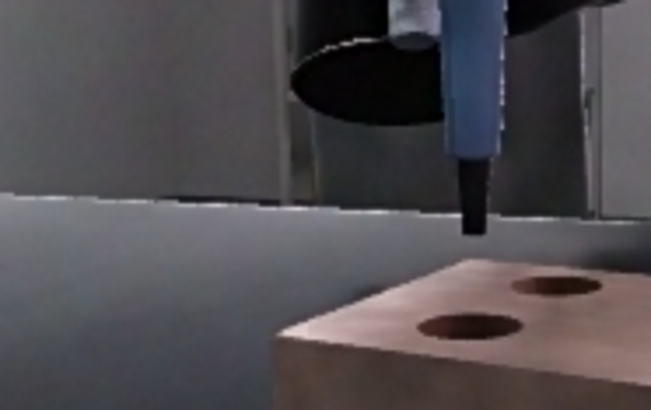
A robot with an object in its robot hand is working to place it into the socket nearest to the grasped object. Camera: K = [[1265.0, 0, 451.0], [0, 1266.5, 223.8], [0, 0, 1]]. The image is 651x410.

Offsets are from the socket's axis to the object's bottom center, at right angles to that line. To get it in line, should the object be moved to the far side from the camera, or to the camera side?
To the far side from the camera, 4 mm.
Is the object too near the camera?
Yes
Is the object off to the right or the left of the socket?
It's off to the right.
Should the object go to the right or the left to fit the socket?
It should go to the left.
